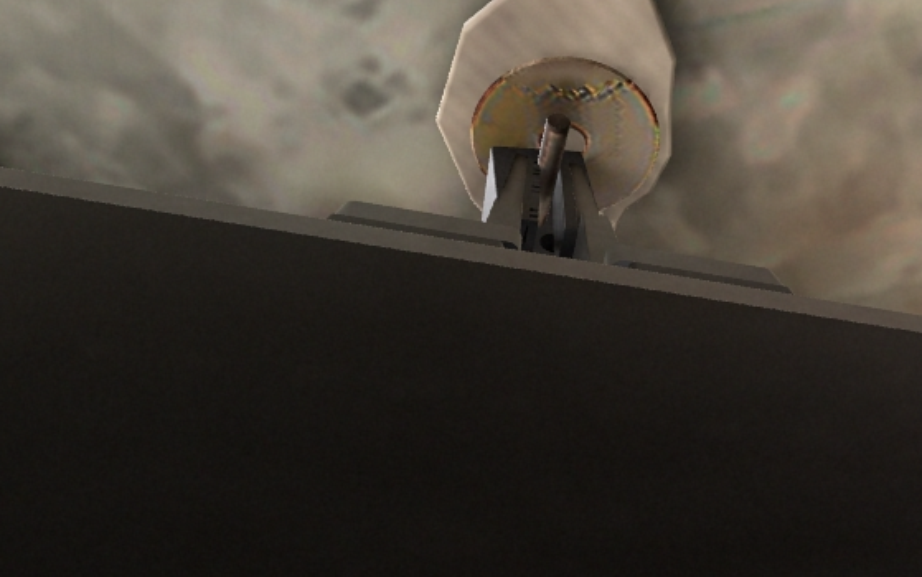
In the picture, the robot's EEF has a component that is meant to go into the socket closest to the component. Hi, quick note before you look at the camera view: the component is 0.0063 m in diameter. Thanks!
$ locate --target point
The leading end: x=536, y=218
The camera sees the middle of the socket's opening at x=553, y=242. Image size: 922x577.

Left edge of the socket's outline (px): x=539, y=240
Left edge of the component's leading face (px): x=526, y=216
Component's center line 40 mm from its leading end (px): x=556, y=129
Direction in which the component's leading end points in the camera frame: [-0.17, 0.61, 0.78]
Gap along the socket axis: 5.8 mm
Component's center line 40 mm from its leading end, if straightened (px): x=558, y=110
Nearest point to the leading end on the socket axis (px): x=556, y=229
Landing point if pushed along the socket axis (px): x=533, y=232
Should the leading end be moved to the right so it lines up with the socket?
Yes
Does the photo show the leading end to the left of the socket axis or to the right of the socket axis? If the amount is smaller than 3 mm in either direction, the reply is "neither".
Left
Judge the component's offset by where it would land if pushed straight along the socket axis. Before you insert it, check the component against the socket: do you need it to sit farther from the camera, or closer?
Closer
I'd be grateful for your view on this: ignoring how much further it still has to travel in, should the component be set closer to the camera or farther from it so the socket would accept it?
closer
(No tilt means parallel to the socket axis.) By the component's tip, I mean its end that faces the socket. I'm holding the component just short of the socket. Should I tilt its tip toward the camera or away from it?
Toward the camera.
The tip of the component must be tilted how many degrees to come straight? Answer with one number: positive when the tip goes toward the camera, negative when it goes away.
+12°
